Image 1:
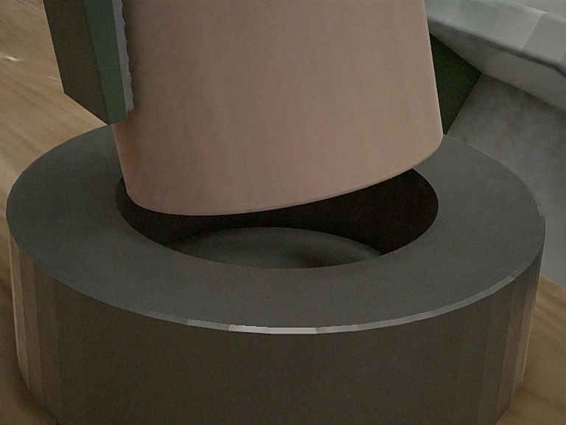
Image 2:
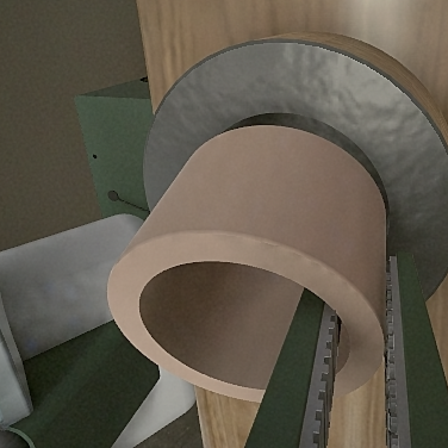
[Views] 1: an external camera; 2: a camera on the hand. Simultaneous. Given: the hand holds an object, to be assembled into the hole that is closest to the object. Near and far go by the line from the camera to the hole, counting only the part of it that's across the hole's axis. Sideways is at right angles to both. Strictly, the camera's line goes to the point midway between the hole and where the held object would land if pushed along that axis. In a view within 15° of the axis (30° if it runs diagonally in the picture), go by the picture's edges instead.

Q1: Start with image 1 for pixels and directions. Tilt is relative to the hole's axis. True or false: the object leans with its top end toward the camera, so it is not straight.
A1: False

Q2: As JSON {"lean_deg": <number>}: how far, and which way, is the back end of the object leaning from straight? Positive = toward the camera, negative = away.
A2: {"lean_deg": -8}

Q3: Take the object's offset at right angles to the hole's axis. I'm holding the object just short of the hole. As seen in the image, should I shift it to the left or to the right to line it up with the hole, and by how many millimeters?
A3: To the left, 1.5 mm

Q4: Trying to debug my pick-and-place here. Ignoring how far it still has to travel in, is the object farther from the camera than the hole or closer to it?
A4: Closer

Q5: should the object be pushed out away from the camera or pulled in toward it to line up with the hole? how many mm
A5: pushed out away from the camera, 3.4 mm

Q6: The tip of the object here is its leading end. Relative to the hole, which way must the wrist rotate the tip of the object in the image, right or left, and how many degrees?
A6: Left, 12 degrees

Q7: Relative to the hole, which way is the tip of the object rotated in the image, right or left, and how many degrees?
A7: Right, 12 degrees
